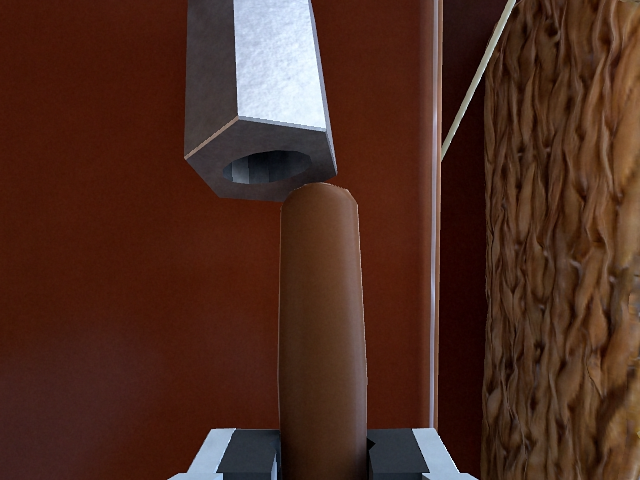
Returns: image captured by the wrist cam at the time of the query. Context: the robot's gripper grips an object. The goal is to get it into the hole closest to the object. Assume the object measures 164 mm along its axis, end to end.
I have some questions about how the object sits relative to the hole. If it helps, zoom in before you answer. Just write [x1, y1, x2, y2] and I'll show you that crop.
[90, 100, 470, 480]
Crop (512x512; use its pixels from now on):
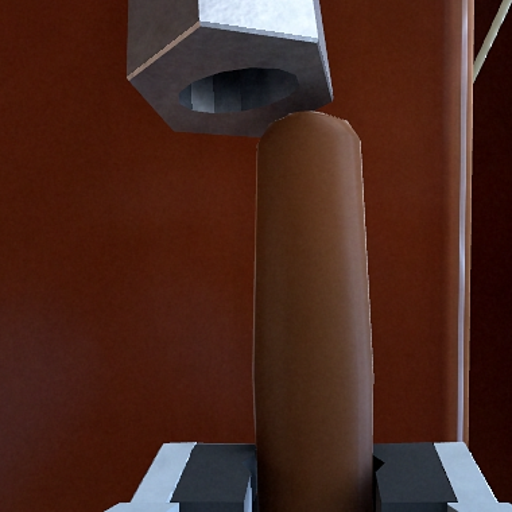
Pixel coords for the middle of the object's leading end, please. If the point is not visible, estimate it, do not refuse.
(307, 119)
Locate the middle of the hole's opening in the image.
(237, 91)
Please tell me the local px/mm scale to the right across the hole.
6.5
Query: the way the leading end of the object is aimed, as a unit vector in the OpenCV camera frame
[-0.02, -0.99, 0.12]
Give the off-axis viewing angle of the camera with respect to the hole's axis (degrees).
57°
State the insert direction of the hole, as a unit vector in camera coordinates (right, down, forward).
[-0.11, -0.92, 0.38]
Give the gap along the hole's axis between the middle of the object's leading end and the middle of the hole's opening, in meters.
0.0034 m
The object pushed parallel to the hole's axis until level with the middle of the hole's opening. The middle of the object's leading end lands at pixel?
(305, 101)
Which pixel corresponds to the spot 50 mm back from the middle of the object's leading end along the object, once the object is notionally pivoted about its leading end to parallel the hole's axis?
(350, 468)
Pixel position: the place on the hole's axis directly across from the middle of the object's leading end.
(238, 110)
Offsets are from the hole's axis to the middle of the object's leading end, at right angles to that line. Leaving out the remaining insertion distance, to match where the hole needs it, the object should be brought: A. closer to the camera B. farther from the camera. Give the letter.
A
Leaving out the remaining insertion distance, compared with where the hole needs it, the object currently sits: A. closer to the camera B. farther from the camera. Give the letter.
B
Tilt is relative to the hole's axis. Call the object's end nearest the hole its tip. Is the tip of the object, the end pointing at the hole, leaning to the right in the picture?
Yes
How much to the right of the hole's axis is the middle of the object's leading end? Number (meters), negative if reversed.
+0.0105
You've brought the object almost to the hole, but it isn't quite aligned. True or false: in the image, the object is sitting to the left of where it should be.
False
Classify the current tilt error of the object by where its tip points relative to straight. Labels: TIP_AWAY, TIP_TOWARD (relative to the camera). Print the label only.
TIP_TOWARD
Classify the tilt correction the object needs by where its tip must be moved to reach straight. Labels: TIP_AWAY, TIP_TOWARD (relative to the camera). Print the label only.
TIP_AWAY
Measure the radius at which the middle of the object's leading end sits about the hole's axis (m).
0.0114 m
